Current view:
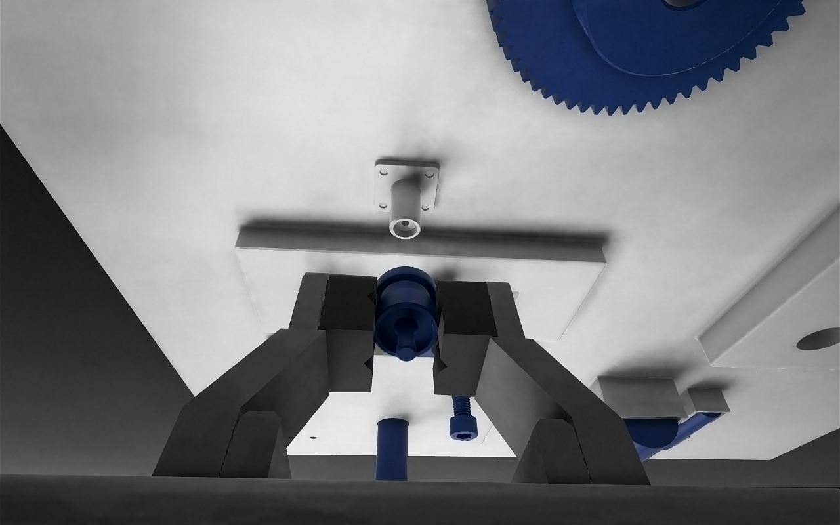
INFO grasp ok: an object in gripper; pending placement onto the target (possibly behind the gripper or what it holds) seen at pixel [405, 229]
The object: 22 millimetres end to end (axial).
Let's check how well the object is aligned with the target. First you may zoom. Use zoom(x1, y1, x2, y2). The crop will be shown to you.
zoom(270, 150, 540, 420)
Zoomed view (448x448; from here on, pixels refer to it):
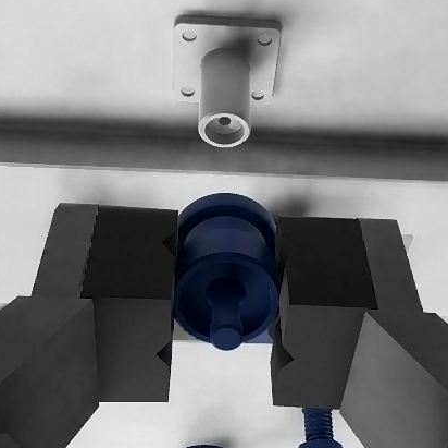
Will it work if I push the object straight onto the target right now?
Not yet. Tilt the object's tail end 24.3 degrees further from the camera, pivoting on its leading end. Shift the object 2.1 mm further from the camera. Then slide it straight on.
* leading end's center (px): (224,238)
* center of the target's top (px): (224,130)
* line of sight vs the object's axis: 29.9 degrees
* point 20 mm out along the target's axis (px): (223,233)
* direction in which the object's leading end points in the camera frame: [-0.04, -0.44, 0.90]
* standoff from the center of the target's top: 22.4 mm
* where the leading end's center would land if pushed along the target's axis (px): (225,121)
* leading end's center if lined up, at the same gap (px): (223,247)
